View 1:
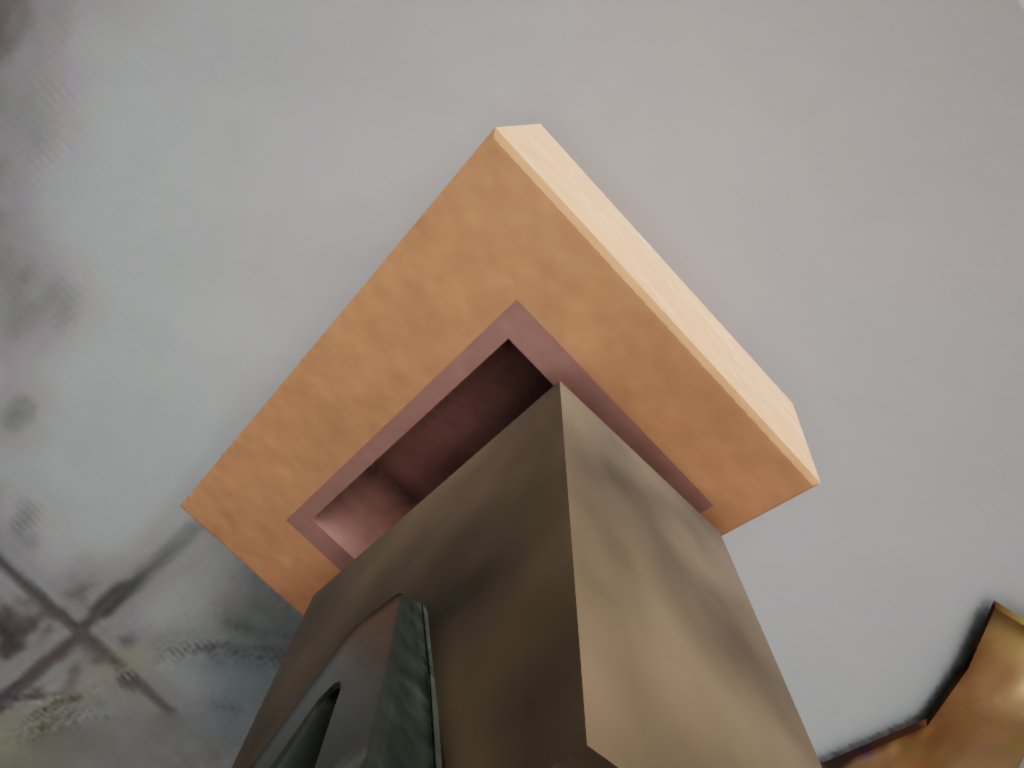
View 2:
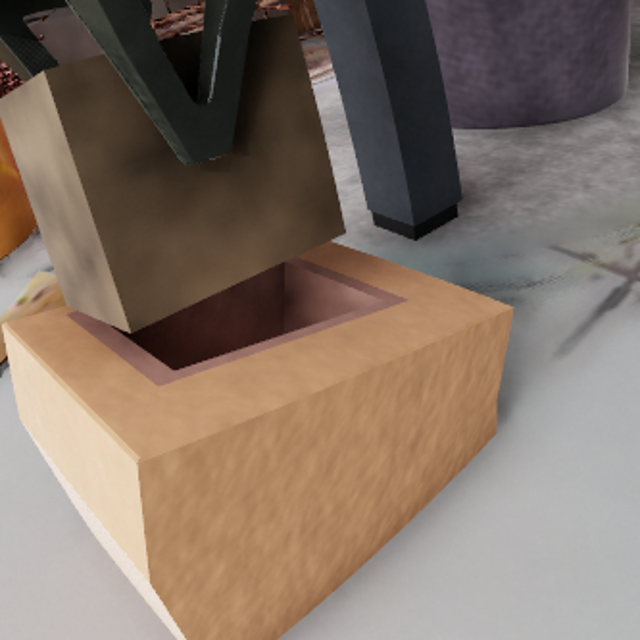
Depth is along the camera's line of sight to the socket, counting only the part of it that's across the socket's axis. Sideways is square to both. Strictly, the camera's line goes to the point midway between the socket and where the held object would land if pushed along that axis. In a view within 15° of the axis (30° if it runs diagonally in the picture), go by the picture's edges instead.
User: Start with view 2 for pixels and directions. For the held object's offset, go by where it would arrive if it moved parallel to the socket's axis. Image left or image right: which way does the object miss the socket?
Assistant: Image left
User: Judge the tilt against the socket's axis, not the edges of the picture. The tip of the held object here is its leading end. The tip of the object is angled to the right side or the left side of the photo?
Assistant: It is angled to the right side.
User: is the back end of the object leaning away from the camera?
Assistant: yes
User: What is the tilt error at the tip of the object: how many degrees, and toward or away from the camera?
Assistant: 2° toward the camera
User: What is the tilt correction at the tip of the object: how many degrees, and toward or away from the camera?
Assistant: 2° away from the camera
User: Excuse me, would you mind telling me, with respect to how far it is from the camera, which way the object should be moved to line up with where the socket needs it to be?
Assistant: Nearer the camera
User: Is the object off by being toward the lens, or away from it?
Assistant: Away from the lens, 6.2 mm.
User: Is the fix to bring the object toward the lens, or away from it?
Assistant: Toward the lens, 6.2 mm.
